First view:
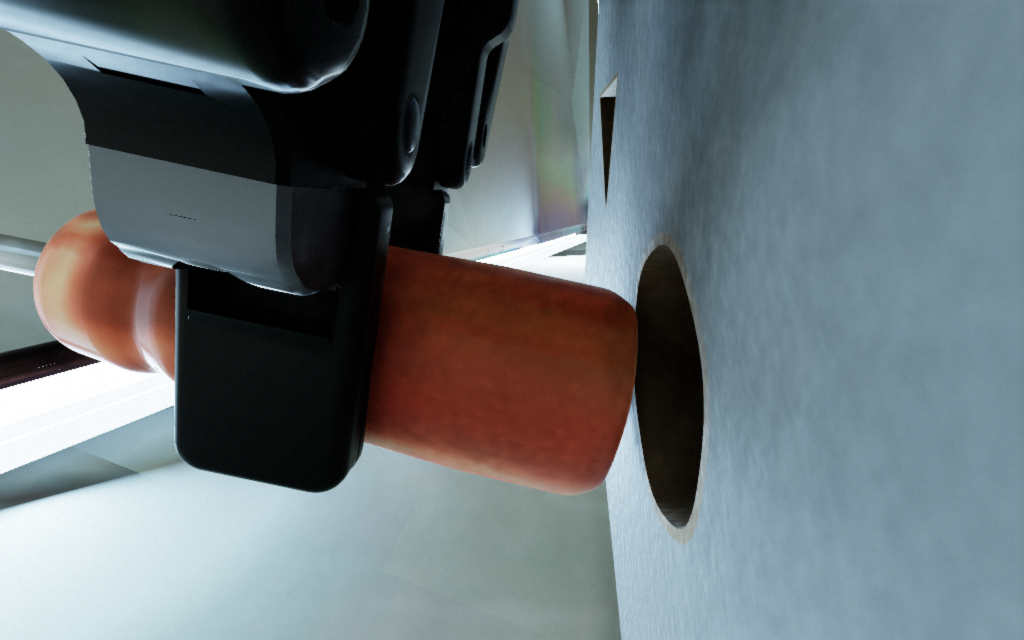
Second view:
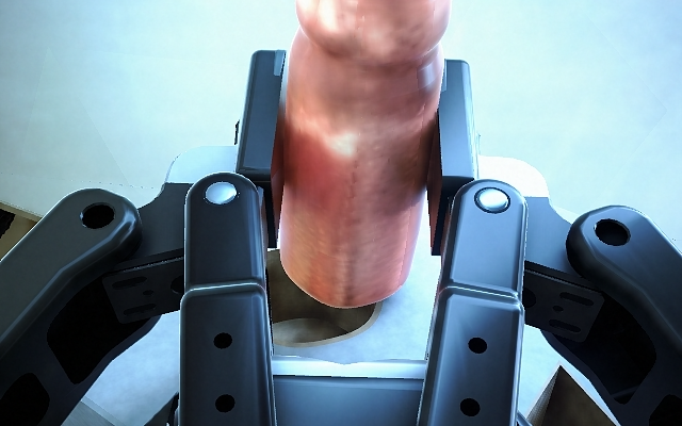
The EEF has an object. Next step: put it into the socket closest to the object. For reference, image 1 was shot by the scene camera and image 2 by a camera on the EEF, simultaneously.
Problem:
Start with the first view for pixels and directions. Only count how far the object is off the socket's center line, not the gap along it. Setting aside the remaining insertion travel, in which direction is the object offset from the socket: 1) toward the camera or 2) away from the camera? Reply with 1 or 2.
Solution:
2

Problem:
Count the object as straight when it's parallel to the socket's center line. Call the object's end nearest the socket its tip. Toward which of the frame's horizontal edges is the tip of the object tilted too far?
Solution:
Toward the bottom edge

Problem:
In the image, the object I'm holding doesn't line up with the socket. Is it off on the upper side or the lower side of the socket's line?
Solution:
lower

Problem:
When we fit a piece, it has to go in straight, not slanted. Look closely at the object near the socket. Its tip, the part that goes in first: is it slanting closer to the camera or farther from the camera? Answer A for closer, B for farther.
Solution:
B

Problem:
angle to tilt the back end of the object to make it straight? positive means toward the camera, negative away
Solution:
-5°
